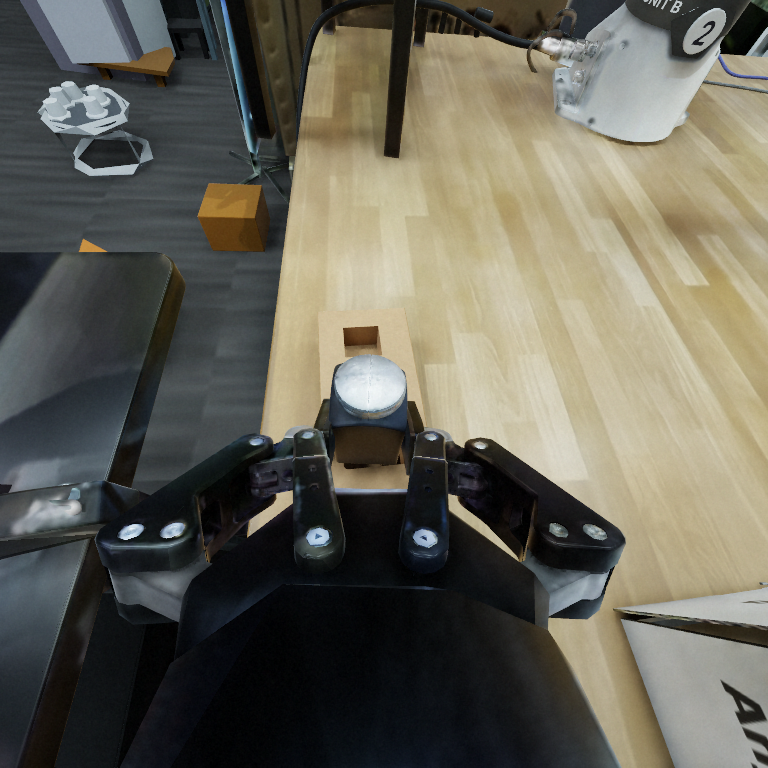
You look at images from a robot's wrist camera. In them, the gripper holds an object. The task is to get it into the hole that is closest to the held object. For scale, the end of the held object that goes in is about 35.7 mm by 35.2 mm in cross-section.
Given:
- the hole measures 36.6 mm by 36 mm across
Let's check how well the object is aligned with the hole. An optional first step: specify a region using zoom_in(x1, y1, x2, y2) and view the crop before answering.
zoom_in(300, 350, 450, 500)
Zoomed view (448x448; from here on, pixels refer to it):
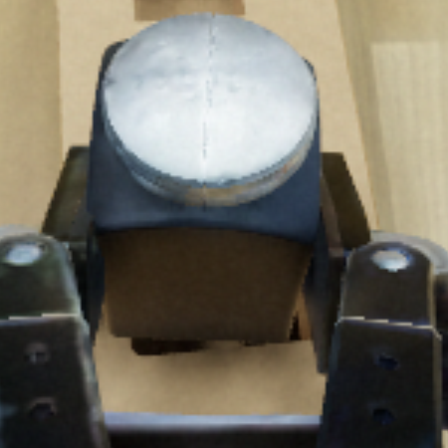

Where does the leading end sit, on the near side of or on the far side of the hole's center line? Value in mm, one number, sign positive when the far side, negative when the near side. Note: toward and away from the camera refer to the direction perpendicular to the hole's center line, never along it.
0

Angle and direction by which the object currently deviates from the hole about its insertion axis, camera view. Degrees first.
8° clockwise

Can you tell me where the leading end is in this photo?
(202, 256)

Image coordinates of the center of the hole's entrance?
(216, 260)

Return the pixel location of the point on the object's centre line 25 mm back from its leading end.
(206, 206)

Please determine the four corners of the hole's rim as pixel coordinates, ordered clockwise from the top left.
(120, 186), (293, 172), (318, 339), (131, 357)

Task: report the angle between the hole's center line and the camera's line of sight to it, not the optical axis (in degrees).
20

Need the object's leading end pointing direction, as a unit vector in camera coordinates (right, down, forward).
[-0.07, 0.49, 0.87]

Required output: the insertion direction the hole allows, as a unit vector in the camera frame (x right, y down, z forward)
[-0.07, 0.48, 0.87]

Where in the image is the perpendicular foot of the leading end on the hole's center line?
(216, 258)

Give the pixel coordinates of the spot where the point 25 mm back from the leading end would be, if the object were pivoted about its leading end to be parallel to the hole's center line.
(205, 207)
